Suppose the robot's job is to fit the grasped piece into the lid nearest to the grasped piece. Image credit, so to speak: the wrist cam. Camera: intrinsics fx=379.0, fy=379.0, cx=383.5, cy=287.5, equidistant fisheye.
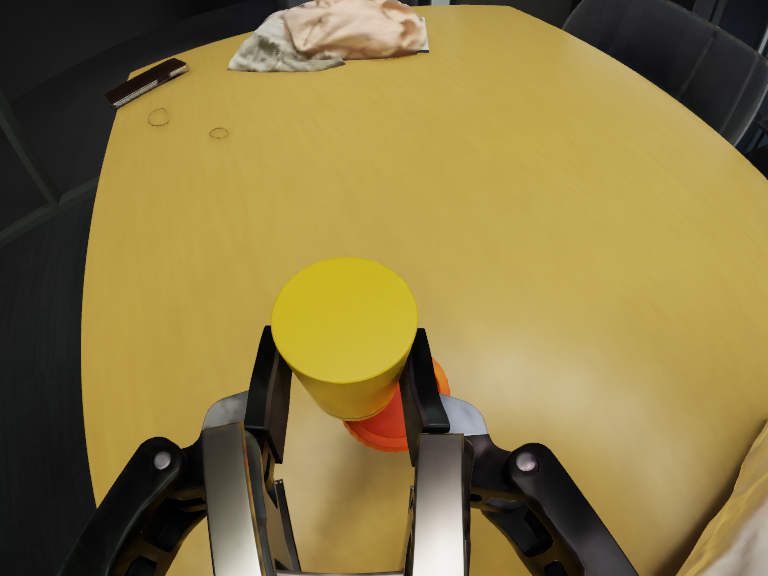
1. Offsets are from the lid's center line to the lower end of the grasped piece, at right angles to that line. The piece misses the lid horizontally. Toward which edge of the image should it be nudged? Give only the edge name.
right
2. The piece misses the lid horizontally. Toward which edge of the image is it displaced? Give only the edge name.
left
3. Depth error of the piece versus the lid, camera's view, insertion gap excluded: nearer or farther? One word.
farther
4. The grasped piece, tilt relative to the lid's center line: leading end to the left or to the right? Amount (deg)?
1 degree left
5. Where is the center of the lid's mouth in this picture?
(394, 392)
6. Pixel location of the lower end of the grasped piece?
(352, 379)
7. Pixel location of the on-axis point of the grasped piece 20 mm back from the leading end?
(349, 357)
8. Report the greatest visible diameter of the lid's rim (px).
92
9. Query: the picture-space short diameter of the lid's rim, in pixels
85
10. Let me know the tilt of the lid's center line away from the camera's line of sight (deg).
19
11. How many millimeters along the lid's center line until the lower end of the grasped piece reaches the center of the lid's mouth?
13.7 mm
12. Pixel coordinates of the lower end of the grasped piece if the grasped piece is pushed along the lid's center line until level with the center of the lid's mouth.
(354, 390)
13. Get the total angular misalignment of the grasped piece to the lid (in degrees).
2
